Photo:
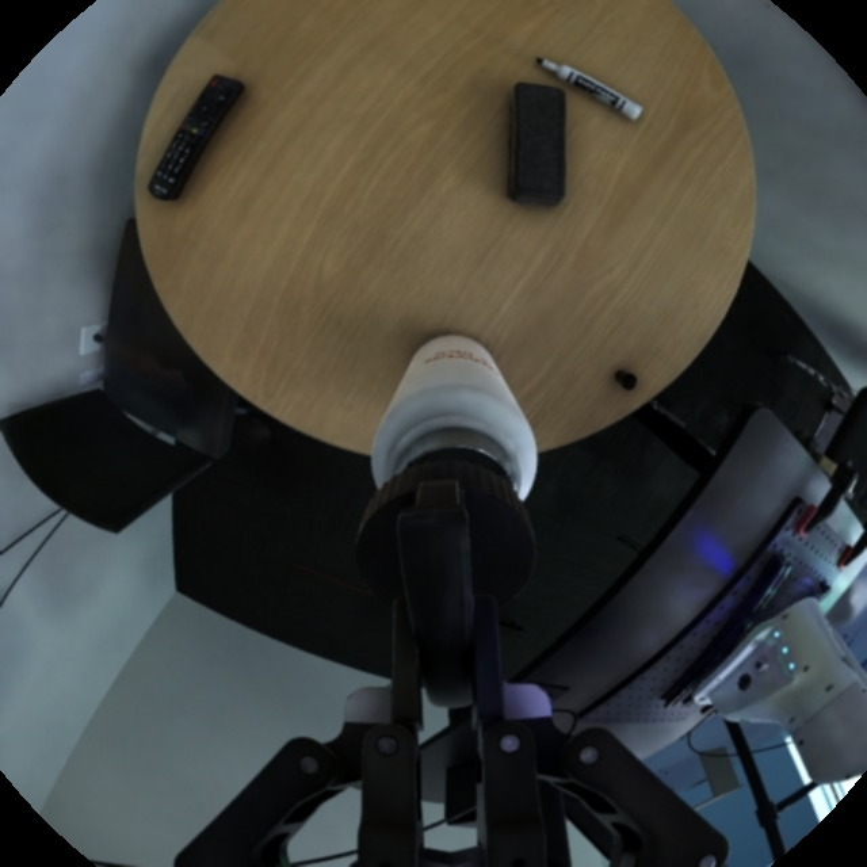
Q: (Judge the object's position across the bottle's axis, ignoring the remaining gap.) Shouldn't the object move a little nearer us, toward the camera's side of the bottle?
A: Yes
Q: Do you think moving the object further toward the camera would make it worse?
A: No
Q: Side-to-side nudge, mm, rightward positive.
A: 3.9 mm
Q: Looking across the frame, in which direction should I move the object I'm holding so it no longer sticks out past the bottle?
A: To the right.
